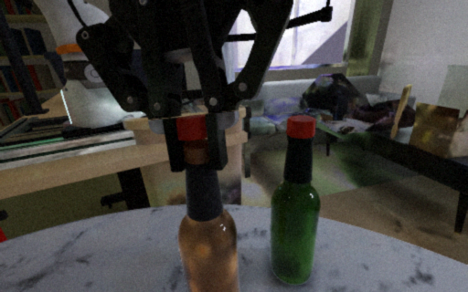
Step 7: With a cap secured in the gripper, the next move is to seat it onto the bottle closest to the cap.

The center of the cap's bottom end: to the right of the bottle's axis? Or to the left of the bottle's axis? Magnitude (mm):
left, 0.4 mm
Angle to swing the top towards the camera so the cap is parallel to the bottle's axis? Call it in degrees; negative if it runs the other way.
8
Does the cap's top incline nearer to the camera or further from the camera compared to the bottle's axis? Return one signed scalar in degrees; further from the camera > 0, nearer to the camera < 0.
8
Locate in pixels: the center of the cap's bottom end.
(196, 136)
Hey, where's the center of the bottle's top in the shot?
(197, 143)
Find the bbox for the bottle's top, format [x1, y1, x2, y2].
[183, 138, 212, 149]
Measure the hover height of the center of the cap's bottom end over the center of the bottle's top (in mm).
4.4 mm
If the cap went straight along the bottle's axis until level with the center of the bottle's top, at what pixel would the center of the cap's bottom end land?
(197, 142)
